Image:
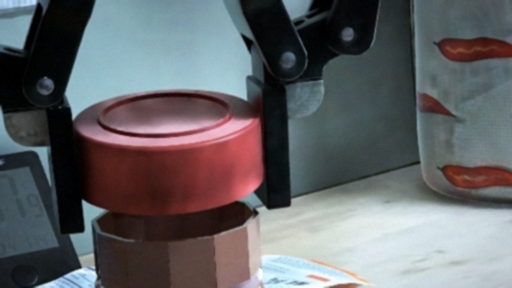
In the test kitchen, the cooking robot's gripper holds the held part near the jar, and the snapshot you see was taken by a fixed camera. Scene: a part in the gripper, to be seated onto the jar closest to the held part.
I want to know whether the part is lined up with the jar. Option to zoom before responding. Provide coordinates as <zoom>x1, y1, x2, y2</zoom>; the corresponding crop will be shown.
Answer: <zoom>50, 0, 320, 270</zoom>
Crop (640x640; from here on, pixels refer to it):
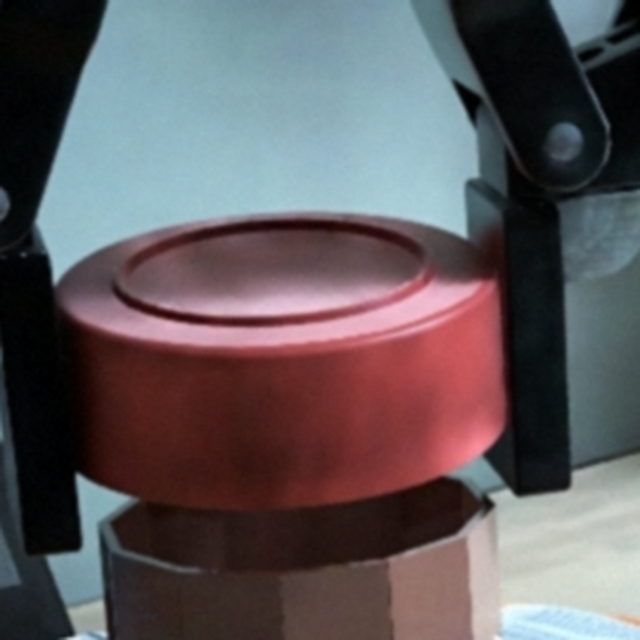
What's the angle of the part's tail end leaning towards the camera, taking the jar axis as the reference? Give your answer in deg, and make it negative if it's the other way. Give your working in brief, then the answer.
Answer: Leading end at (282,423)
20 mm back along its center line: (273,271)
If it were straight, that would be at (270,266)
The difference has a component of 3.5 px towards the camera
At about 1.66 px/mm, that's 3.5 / 1.66 = 2.1 mm
Its tail end leans asin(2.1 / 20) = 6° that way, so its leading end points away from the camera
So: +6
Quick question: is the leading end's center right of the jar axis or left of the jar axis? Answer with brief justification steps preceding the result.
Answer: Leading end at (282,423), jar at (296,512)
Gap along the axis ≈ 11.7 mm
Pushed straight on, it lands at (289,513)
Its miss has a component of 7.2 px left
Scale that way ≈ 7.98 px/mm
Offset = 7.2 / 7.98 = 0.9 mm
So: left
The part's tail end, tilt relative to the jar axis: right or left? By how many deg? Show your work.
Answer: Leading end at (282,423)
20 mm back along its center line: (273,271)
If it were straight, that would be at (270,266)
The difference has a component of 2.7 px right
At about 8.16 px/mm, that's 2.7 / 8.16 = 0.3 mm
Its tail end leans asin(0.3 / 20) = 1° that way, so its leading end points left
So: 1 degree right
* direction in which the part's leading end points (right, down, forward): [0.03, 0.94, 0.33]
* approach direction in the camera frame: [0.06, 0.97, 0.23]
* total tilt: 6 degrees
